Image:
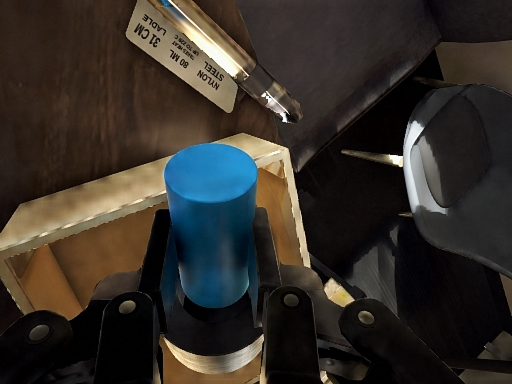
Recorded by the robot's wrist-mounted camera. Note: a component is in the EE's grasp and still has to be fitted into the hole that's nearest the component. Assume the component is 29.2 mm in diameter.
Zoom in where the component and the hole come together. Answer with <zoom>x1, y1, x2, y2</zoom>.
<zoom>100, 90, 360, 350</zoom>
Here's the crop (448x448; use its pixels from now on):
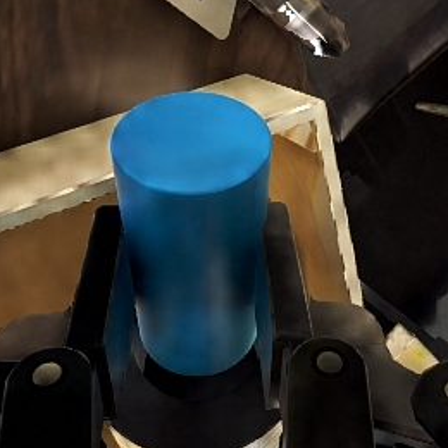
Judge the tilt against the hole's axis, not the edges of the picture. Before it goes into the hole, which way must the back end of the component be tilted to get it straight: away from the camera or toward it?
The back end must be tilted 11° toward the camera.
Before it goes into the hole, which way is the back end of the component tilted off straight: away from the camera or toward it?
The back end is tilted 11° away from the camera.
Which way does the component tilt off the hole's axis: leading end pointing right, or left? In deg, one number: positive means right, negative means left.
-1
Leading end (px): [199, 323]
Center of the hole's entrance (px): [198, 333]
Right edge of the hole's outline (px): [263, 326]
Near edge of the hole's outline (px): [204, 400]
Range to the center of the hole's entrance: 15.9 cm
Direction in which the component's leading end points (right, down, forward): [-0.06, 0.74, 0.67]
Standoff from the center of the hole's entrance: 6.4 mm
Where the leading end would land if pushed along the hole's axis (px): [200, 333]
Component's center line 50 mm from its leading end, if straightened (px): [191, 214]
